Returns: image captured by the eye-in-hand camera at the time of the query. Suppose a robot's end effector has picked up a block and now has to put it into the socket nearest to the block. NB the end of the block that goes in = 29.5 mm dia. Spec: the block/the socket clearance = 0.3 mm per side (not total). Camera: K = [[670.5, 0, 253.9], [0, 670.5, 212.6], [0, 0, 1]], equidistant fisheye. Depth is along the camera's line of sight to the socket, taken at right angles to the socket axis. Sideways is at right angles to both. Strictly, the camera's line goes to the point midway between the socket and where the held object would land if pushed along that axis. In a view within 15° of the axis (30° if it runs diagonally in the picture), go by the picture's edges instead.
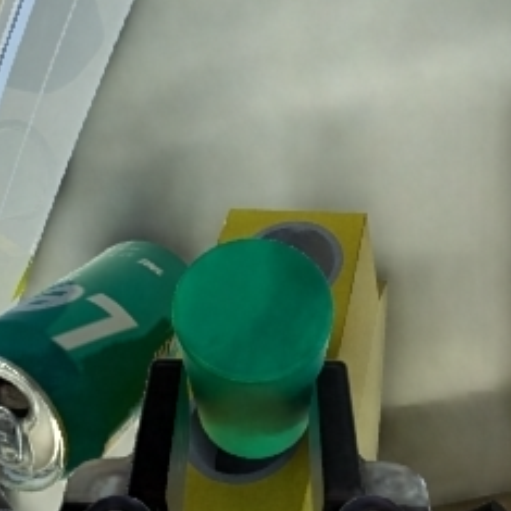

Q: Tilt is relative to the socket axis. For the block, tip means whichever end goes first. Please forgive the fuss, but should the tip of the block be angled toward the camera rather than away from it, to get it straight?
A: Yes
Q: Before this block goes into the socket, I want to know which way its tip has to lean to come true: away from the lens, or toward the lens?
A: Toward the lens
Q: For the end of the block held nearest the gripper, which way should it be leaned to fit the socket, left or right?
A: left
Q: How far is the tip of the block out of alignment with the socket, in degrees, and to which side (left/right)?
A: 6 degrees, left
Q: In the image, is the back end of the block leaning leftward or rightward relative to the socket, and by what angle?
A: Rightward, 6°
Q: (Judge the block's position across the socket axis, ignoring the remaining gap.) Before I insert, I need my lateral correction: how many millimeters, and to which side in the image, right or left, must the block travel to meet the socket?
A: 5.5 mm, left
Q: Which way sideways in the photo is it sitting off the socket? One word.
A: right
